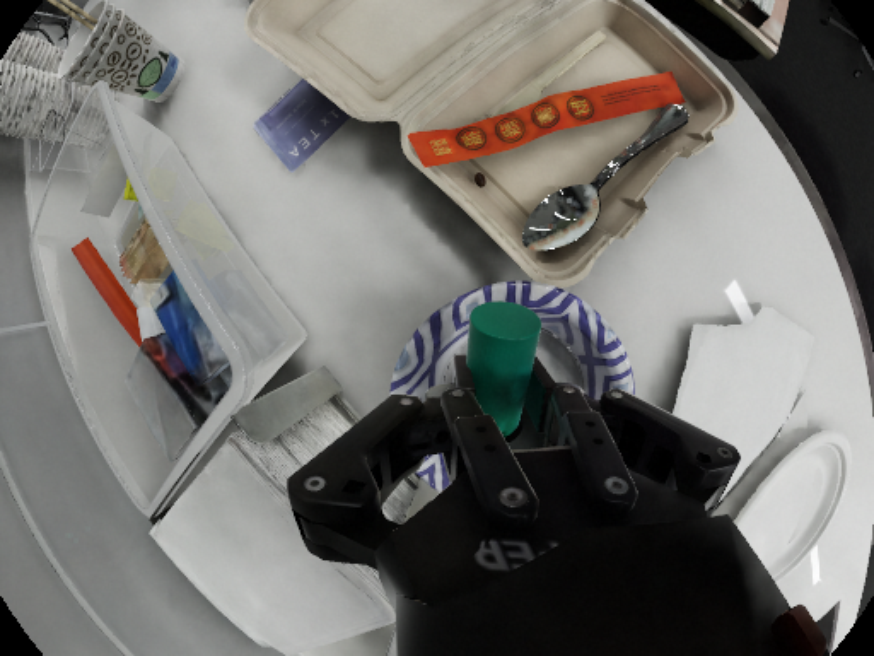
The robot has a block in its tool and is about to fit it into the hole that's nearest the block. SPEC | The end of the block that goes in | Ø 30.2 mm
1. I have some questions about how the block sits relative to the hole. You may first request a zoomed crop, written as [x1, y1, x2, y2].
[380, 310, 580, 510]
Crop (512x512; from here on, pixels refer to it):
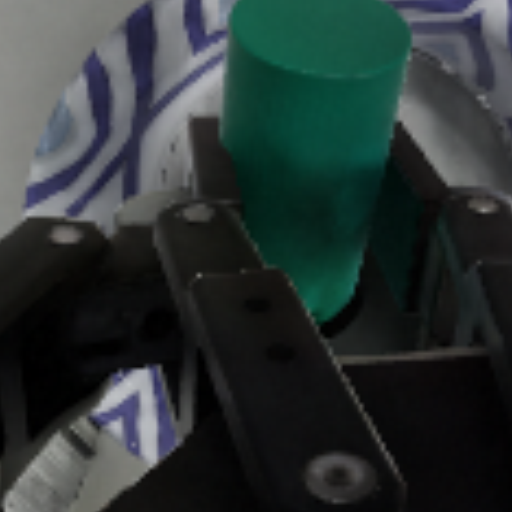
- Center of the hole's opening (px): (285, 298)
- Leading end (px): (281, 273)
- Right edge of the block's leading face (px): (353, 270)
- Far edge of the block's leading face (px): (273, 221)
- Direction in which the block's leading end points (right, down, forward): [-0.03, 0.84, 0.55]
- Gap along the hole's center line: 7.2 mm
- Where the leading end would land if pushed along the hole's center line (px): (286, 299)
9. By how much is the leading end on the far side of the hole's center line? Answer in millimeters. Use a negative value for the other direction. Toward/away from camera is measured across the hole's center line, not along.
-0.4
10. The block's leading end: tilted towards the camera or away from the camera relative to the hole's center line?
Away
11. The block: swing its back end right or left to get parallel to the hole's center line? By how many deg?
Left, 15 deg
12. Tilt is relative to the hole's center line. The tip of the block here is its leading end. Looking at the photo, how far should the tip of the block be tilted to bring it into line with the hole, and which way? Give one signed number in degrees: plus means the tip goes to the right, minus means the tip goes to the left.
15°
